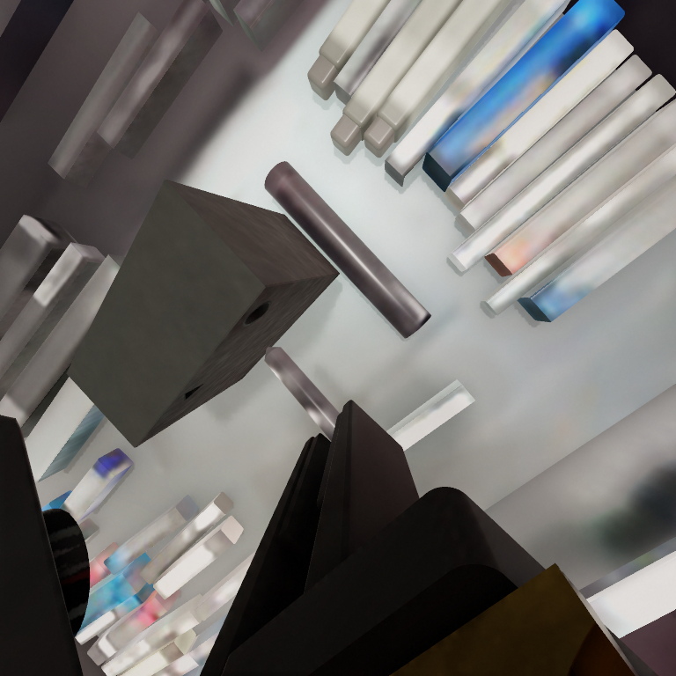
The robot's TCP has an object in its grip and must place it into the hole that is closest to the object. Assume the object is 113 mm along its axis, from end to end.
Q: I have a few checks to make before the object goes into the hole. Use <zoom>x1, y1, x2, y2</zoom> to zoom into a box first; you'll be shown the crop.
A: <zoom>210, 250, 370, 410</zoom>
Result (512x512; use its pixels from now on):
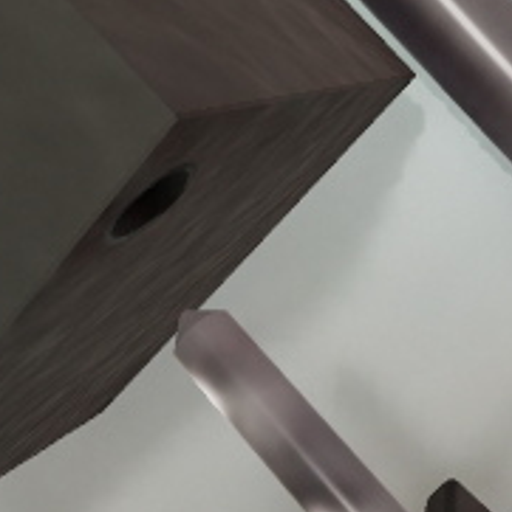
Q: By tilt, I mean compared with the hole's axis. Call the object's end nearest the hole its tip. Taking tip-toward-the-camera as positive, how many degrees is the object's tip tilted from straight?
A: -13.0 degrees
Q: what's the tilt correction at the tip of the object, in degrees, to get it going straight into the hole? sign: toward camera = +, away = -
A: +13.0°
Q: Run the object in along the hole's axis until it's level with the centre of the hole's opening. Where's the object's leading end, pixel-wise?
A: [115, 240]
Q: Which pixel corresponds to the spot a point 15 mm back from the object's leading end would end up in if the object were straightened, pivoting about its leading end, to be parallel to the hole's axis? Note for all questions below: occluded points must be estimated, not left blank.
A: [272, 408]
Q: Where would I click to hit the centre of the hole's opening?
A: [150, 204]
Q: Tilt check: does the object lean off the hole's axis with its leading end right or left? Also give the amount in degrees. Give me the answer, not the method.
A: 1.6° right
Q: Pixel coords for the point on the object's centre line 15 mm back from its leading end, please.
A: [266, 408]
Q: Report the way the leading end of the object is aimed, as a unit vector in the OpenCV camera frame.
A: [-0.67, -0.70, 0.24]
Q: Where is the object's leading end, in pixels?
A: [183, 313]
